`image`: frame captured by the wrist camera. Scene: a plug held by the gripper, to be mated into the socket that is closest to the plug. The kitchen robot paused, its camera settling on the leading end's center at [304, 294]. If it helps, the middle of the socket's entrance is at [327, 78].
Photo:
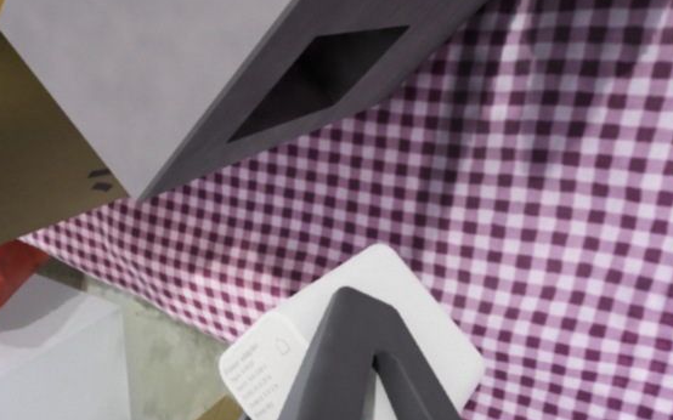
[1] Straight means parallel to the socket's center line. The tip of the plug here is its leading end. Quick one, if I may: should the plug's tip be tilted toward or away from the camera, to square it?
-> Toward

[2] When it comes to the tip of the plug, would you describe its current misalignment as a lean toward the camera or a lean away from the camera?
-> Away

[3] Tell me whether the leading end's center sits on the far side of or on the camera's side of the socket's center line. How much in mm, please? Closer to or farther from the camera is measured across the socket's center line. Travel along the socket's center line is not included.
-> far side, 16.3 mm

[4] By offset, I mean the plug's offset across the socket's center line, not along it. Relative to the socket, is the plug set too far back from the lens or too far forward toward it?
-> Too far back from the lens, 16.3 mm.

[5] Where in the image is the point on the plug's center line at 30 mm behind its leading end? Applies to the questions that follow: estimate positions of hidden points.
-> [389, 404]

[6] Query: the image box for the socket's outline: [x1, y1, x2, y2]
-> [224, 24, 412, 144]

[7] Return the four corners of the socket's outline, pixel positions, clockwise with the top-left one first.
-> [315, 36], [412, 24], [335, 105], [224, 144]

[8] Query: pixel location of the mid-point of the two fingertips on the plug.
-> [331, 332]

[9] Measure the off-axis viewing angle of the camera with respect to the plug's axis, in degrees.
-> 85.0 degrees

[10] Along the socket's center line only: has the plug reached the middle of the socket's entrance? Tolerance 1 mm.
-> no

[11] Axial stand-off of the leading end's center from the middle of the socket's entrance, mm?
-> 31.2 mm

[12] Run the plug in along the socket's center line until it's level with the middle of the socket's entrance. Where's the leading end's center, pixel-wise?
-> [219, 189]

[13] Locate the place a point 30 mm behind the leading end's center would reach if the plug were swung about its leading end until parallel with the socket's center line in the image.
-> [389, 399]

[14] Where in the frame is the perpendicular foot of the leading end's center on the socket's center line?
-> [427, 196]
